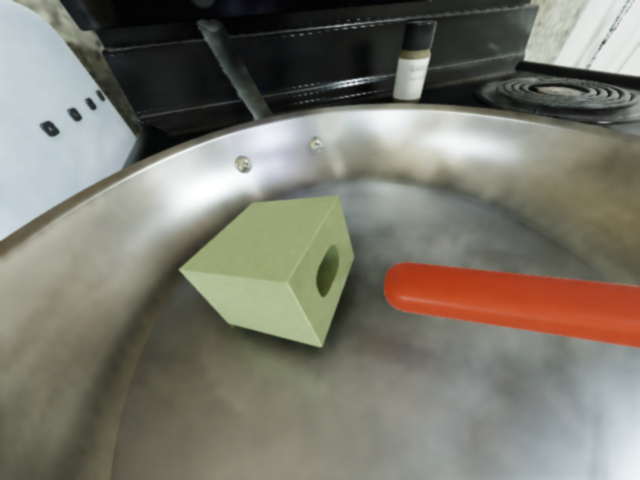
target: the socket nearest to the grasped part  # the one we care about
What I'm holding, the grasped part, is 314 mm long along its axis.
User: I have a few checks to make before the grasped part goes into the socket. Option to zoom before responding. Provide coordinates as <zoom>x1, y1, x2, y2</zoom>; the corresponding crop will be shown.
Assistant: <zoom>220, 110, 570, 460</zoom>
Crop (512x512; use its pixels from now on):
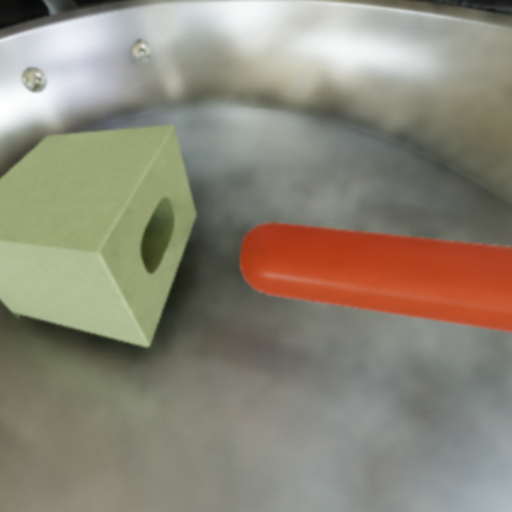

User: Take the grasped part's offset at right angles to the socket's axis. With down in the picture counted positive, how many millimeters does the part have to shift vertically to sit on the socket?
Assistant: -2.8 mm

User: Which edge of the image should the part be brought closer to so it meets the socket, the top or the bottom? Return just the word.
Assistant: top

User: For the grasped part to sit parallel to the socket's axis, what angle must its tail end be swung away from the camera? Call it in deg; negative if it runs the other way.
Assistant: -4

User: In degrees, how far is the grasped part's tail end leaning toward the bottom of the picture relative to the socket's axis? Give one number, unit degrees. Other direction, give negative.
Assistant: 2

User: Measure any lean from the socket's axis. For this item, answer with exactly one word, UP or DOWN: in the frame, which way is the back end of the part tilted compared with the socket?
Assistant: DOWN

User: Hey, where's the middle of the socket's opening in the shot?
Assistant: [159, 233]

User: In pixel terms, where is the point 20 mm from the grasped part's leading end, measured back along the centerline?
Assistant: [349, 266]

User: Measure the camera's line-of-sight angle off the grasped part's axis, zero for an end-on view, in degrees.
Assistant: 84

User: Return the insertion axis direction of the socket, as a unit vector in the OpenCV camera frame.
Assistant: [-0.89, -0.01, 0.45]

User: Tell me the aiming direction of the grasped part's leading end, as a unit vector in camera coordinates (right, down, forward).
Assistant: [-0.92, -0.06, 0.39]

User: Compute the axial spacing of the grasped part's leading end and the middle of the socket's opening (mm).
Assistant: 20.6

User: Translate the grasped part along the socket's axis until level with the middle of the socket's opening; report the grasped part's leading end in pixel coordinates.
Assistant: [156, 244]
